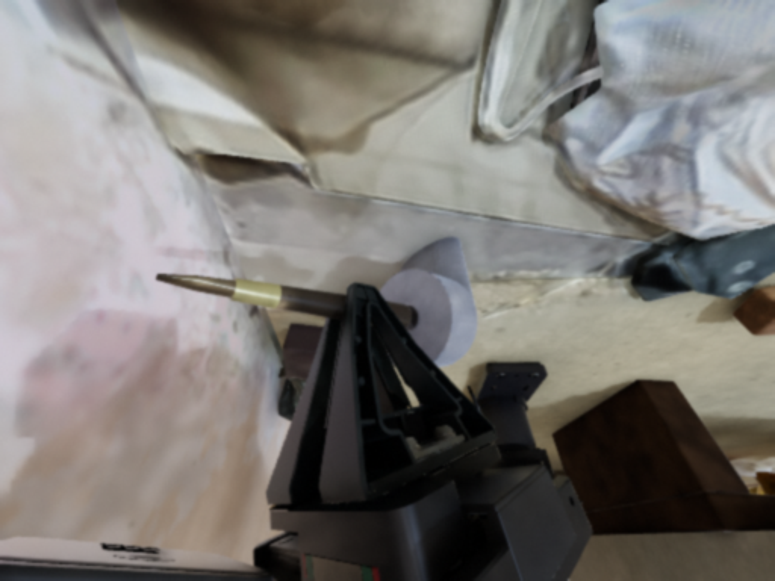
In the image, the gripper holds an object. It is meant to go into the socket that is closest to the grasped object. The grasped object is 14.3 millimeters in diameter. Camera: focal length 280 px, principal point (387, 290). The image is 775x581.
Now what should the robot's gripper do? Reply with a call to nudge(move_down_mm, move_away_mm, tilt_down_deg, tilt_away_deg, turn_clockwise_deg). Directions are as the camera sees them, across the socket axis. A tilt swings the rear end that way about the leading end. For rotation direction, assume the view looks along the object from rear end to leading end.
nudge(0.3, 5.4, 2, -7, 0)
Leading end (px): (403, 316)
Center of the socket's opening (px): (407, 317)
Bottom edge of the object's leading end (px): (401, 329)
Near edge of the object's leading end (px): (412, 317)
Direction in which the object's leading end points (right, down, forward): [0.74, 0.17, 0.65]
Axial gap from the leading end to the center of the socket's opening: 10.9 mm
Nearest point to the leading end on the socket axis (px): (395, 316)
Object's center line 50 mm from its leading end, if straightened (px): (330, 308)
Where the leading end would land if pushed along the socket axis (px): (414, 318)
